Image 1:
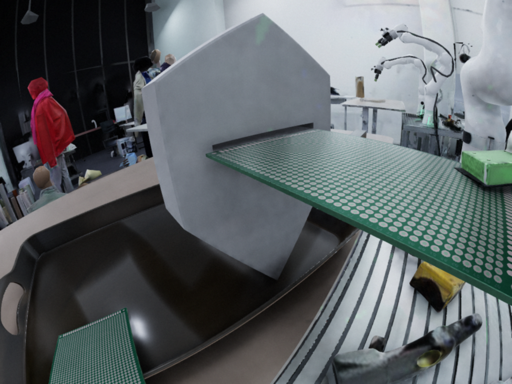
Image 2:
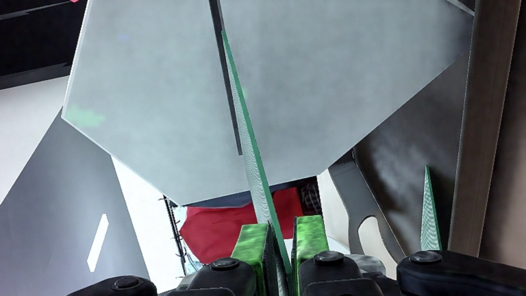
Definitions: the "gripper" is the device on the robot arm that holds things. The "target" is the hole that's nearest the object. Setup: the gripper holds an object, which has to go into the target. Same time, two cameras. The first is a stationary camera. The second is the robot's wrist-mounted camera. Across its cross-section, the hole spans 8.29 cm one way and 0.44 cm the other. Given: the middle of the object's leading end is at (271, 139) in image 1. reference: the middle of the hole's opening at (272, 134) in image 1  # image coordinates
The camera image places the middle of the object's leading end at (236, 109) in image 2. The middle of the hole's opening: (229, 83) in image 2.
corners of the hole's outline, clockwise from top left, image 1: (212, 145), (313, 122), (313, 128), (213, 153)
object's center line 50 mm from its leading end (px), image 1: (347, 157)
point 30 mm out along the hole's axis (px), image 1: (311, 141)
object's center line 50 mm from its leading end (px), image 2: (256, 186)
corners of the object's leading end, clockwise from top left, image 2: (221, 30), (225, 30), (249, 173), (246, 173)
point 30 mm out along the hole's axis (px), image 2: (239, 119)
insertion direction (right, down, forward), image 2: [-0.19, -0.58, 0.79]
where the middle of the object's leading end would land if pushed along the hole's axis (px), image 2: (233, 99)
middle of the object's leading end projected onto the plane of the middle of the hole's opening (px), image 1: (261, 137)
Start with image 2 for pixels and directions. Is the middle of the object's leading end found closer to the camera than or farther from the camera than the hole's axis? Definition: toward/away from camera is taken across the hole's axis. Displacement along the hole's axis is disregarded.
farther
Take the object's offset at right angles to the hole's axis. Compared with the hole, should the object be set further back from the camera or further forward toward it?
Further forward
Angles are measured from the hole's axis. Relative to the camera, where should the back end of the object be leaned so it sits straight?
Toward the camera
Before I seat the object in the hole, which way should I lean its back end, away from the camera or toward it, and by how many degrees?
Toward the camera, by 4 degrees.
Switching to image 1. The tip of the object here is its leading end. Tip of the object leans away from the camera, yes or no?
Yes
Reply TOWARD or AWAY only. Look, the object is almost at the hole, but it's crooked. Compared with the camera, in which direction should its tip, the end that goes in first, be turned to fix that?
TOWARD
